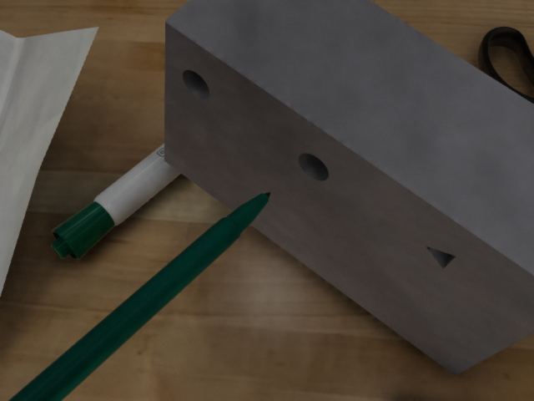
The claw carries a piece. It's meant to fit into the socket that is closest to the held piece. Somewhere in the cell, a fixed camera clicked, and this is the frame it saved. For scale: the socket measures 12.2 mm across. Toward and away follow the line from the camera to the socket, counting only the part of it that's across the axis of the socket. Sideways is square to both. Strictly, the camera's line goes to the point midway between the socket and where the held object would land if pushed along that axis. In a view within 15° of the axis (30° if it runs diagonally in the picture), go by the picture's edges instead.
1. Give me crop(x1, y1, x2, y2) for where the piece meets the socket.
crop(120, 70, 330, 280)
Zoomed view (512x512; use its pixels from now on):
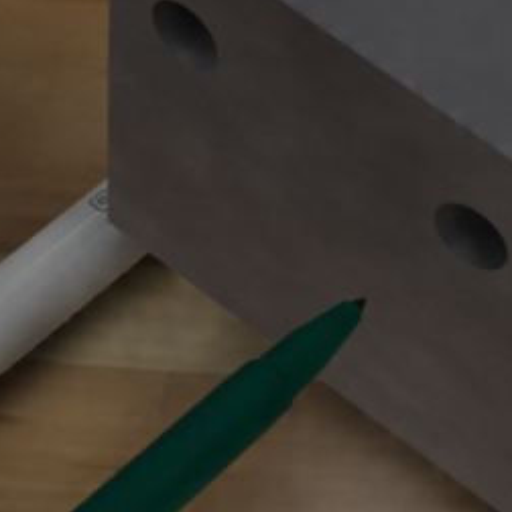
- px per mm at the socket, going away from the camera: 3.9
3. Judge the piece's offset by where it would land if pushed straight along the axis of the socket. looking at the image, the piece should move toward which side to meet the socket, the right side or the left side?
the right side
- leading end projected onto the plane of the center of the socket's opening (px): (437, 216)
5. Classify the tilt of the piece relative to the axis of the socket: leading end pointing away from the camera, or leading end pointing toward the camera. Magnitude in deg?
away, 12°
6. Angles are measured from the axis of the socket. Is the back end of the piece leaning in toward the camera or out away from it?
toward
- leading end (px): (365, 299)
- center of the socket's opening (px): (470, 236)
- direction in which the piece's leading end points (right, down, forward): [0.58, -0.52, 0.63]
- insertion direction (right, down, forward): [0.59, -0.67, 0.46]
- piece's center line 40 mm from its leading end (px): (172, 471)
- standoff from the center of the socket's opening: 17.4 mm
